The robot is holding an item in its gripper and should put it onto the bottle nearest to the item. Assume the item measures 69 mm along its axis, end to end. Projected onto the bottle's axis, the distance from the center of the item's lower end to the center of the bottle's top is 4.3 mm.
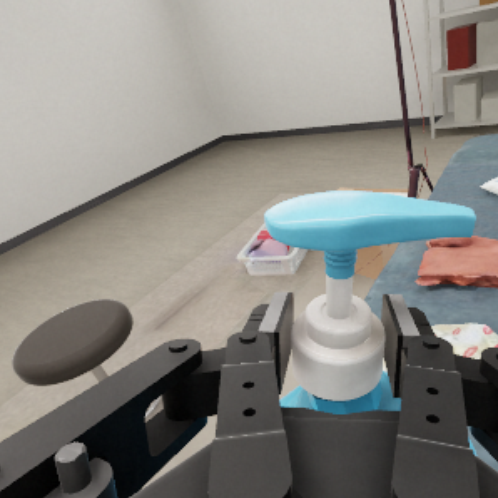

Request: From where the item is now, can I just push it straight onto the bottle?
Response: Not yet. Swing the item's upper end 11.5° to the left, pivoting on its leading end. Then guide it straight on.

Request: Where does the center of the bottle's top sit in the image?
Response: [339, 372]

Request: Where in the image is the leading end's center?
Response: [337, 364]

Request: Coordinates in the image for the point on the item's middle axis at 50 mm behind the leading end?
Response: [340, 254]

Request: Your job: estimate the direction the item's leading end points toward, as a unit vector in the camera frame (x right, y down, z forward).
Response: [0.01, 0.86, 0.51]

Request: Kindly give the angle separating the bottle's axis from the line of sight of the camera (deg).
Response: 44.2°

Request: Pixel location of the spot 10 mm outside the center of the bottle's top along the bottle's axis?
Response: [335, 354]

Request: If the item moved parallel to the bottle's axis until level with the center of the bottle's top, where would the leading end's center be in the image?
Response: [339, 372]
